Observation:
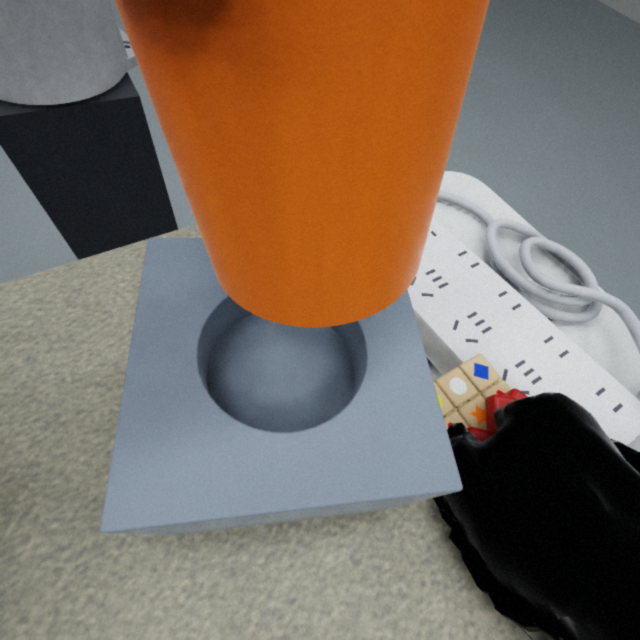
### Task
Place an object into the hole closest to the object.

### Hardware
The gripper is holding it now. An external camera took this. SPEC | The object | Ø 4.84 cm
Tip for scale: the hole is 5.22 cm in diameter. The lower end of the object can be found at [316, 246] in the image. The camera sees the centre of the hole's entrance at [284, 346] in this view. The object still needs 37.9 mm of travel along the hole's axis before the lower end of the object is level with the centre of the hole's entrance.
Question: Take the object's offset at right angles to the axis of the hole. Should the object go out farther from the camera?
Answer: No

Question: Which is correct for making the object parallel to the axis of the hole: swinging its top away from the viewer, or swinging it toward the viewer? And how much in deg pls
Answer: Toward, 5°

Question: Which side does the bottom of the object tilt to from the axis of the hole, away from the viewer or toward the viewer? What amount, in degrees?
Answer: Toward, 5°
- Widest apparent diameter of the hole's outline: 170 px
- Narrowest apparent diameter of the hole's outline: 152 px
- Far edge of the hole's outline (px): [294, 279]
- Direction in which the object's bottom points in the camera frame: [0.03, 0.60, 0.80]
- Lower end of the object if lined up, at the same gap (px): [291, 271]
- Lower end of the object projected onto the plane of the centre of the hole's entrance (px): [303, 325]
